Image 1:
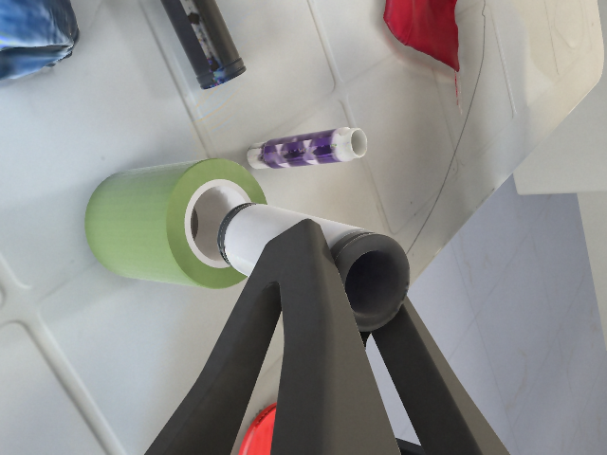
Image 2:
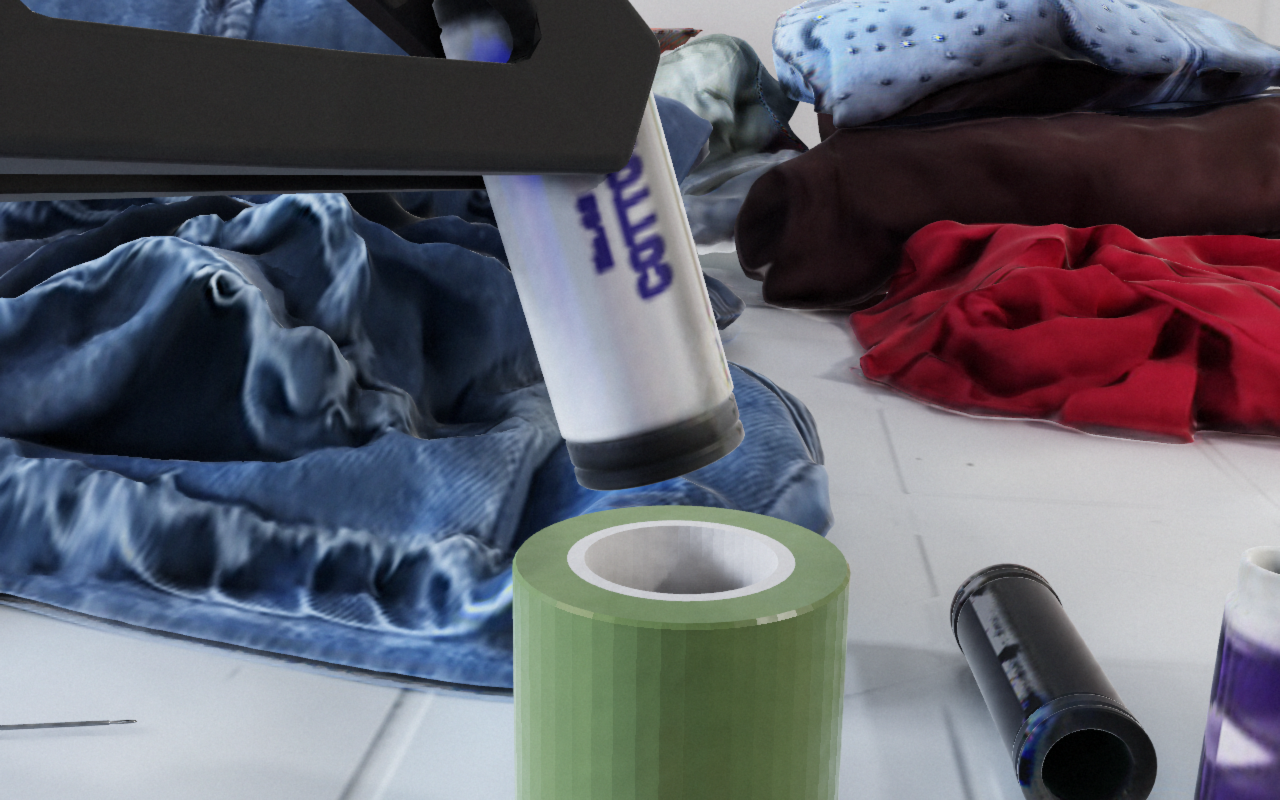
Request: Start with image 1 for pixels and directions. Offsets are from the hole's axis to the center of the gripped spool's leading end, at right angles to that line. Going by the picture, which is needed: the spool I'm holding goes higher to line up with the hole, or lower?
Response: higher

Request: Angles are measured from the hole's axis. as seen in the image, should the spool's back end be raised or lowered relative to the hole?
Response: it should be raised.

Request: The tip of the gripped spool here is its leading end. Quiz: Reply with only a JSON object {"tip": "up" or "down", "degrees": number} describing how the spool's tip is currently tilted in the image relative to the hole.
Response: {"tip": "up", "degrees": 8.5}

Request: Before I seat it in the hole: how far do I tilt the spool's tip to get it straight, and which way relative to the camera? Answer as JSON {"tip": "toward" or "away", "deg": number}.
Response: {"tip": "toward", "deg": 14.3}

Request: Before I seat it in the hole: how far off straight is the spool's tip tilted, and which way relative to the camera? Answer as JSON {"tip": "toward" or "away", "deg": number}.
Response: {"tip": "away", "deg": 14.3}

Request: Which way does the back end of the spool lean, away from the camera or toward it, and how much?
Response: Toward the camera, 14.3 degrees.
